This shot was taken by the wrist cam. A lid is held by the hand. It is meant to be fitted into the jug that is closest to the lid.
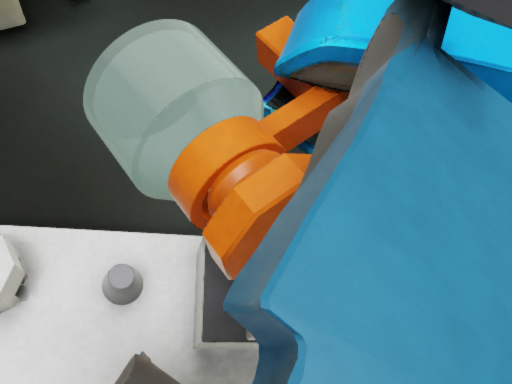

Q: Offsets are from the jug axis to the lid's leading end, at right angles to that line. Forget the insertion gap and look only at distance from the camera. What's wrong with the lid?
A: Too close to the camera.
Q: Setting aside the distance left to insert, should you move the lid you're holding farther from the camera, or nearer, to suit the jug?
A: Farther
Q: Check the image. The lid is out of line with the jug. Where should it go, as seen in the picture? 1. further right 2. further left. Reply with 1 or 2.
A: 2
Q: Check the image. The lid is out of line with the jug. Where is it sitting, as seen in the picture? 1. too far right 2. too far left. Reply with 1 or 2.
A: 1
